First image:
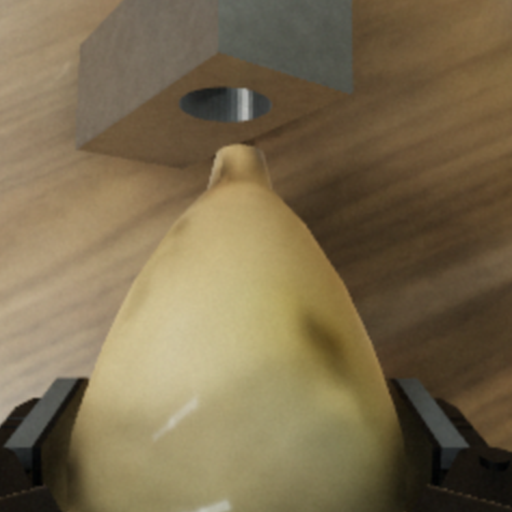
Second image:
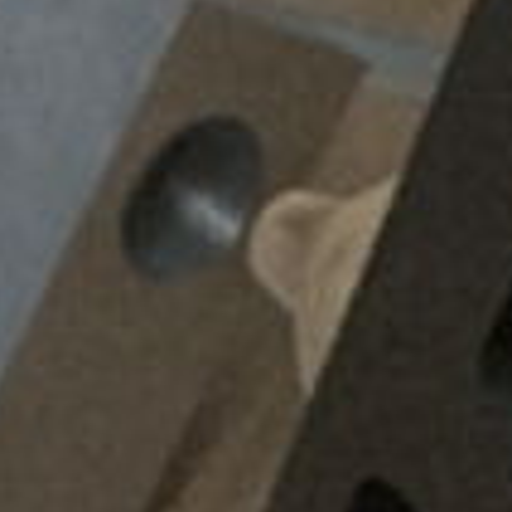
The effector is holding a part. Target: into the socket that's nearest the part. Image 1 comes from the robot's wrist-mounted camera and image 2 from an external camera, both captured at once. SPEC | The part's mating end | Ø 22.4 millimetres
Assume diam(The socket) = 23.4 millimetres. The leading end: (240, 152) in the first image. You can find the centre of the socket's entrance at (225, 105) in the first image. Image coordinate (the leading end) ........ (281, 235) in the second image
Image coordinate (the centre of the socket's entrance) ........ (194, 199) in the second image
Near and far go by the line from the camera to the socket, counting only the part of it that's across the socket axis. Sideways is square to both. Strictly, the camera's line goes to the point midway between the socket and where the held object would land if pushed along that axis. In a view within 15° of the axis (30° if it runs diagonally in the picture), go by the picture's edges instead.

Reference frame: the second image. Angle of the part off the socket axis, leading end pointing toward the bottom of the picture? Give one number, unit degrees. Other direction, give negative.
6
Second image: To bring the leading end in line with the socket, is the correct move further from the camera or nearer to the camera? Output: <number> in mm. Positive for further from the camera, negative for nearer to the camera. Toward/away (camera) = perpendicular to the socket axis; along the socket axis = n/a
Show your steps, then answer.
The second image: leading end at (281, 235), socket at (194, 199)
The first image: leading end at (240, 152), socket at (225, 105)
Let g be the gap along the axis, d the offset away from the second image's camera, and s the offset downward in the second image
s ≈ -3.0 mm
In the second image it looks 11.1 mm out along the axis: 0.78 g + 0.62 d + 0.01 s = 11.1
In the first image it looks 3.9 mm across the axis (right is positive): 0.68 d - 0.74 s = 3.9
Solving: g = 12.3 mm, d = 2.5 mm
So: -2.5
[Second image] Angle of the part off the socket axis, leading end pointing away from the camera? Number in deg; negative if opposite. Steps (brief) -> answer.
If it were straight, the part would be seen about 55° from end-on
It's seen about 48° from end-on
Its back end leans 55 - 48 = 7° nearer to the camera, so its leading end points further from the camera
So: 7
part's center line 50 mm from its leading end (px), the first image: (238, 353)
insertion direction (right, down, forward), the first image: [0.01, -0.99, 0.15]
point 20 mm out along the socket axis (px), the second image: (300, 280)
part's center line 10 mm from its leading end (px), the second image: (337, 265)
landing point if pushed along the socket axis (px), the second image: (217, 187)
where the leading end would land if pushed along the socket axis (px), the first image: (240, 105)
